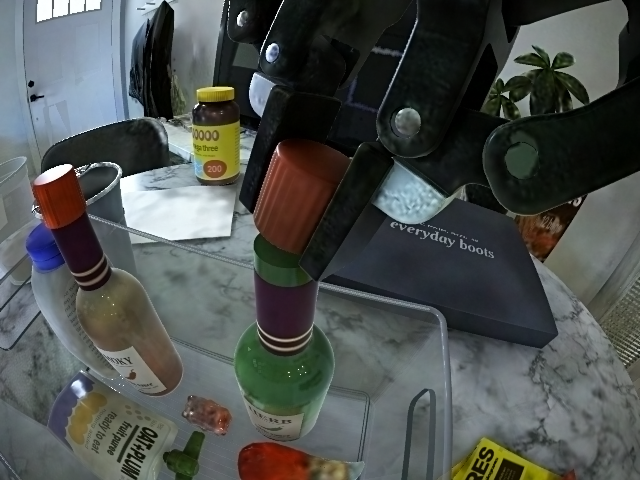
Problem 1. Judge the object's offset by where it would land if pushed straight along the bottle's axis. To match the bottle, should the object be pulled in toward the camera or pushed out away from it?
Pulled in
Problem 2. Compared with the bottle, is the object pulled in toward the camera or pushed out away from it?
Pushed out
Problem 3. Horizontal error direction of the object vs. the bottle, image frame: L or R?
R
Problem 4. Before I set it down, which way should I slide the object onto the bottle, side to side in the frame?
Left
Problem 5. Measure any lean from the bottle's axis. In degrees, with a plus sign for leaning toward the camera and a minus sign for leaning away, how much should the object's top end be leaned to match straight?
-3°
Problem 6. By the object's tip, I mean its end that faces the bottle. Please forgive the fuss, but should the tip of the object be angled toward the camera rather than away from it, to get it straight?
Yes
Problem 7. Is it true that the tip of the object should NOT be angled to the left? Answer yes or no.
yes
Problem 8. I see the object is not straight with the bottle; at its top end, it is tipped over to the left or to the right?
It is tipped to the right.
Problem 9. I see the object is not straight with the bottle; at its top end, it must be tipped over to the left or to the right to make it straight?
It must be tipped to the left.
